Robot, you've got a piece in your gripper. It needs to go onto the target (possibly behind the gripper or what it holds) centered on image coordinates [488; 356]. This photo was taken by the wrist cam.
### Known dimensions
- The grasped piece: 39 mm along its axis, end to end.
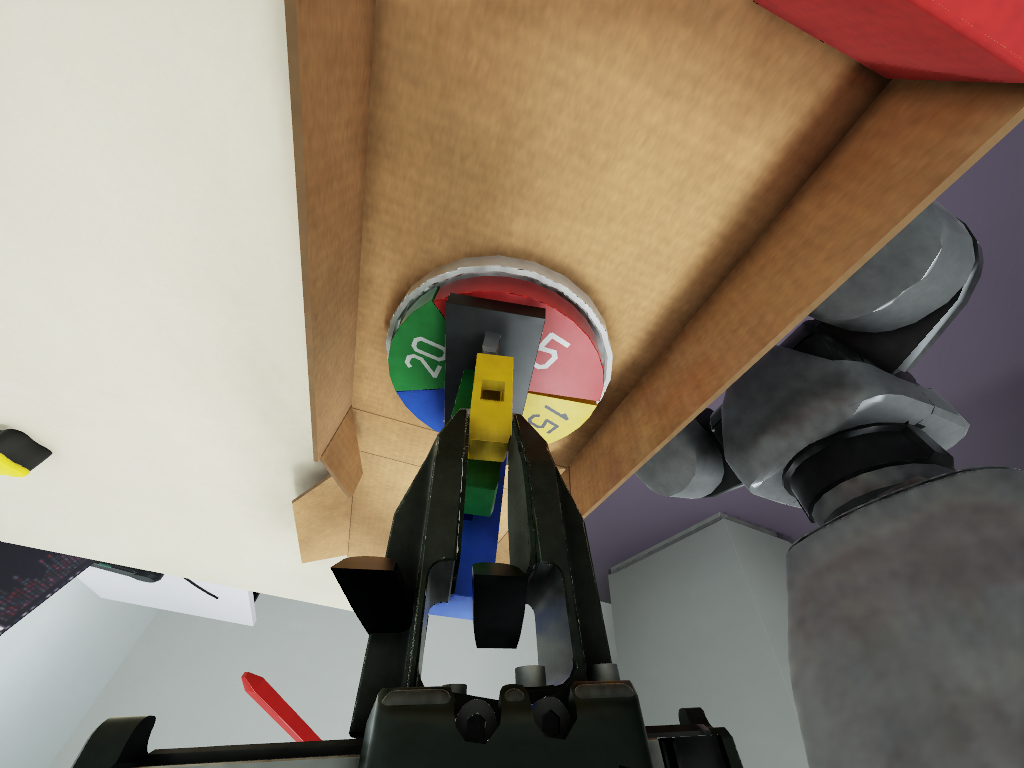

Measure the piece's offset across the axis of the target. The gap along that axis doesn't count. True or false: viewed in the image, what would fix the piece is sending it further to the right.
False
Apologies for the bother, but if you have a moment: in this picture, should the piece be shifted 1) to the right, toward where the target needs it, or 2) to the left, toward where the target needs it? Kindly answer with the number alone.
2
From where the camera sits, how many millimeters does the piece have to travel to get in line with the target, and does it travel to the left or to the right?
3 mm, to the left
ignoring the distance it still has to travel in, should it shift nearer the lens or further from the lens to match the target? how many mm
nearer the lens, 3 mm
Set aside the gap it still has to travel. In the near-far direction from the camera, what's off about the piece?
It's too far from the camera.
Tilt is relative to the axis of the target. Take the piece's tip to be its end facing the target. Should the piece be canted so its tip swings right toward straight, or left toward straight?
Right
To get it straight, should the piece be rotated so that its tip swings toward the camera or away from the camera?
Away from the camera
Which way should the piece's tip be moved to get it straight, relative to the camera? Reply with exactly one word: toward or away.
away
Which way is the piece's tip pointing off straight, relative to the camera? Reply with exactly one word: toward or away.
toward
